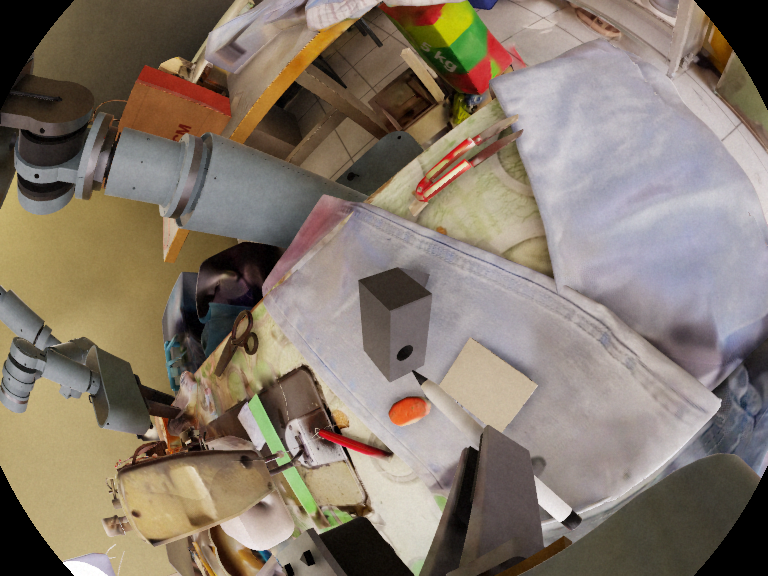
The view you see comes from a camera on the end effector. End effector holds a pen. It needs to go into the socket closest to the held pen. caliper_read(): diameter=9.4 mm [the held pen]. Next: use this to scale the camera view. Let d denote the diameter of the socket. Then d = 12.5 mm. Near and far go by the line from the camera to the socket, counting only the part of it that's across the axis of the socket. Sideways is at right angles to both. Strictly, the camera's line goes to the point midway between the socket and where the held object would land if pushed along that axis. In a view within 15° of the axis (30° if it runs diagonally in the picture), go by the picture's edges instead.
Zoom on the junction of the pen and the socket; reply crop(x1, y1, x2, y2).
crop(370, 320, 470, 420)
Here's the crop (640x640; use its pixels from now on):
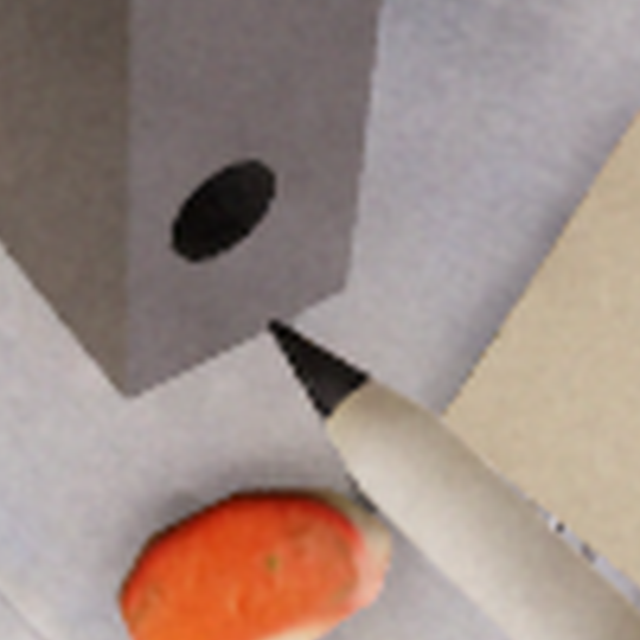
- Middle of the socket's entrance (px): (223, 211)
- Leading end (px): (268, 319)
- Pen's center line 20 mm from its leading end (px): (412, 464)
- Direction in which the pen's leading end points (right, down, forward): [-0.61, -0.54, 0.58]
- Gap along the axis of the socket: 12.7 mm
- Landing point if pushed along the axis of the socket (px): (193, 237)
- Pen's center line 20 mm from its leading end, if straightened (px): (399, 461)

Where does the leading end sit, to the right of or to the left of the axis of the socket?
Left

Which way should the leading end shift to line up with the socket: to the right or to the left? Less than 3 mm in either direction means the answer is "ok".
Right

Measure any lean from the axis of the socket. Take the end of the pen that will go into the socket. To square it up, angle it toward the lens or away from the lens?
Away from the lens
